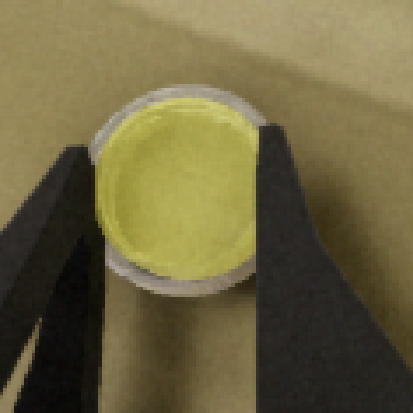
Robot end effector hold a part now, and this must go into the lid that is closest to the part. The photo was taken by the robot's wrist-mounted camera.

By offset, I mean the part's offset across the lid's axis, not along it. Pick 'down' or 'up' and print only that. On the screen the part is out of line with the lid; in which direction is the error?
down

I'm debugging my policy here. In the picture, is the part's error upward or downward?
Downward

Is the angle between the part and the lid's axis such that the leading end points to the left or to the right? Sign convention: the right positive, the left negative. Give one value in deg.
-4

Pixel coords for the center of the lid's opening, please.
(176, 182)

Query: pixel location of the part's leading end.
(193, 196)

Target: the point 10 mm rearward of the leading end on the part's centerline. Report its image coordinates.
(181, 185)

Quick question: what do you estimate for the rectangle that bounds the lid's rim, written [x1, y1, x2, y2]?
[80, 90, 277, 280]

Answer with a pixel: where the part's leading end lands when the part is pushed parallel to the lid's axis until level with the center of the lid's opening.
(209, 213)

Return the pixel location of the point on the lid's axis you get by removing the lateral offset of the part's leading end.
(159, 165)

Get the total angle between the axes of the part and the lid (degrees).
8
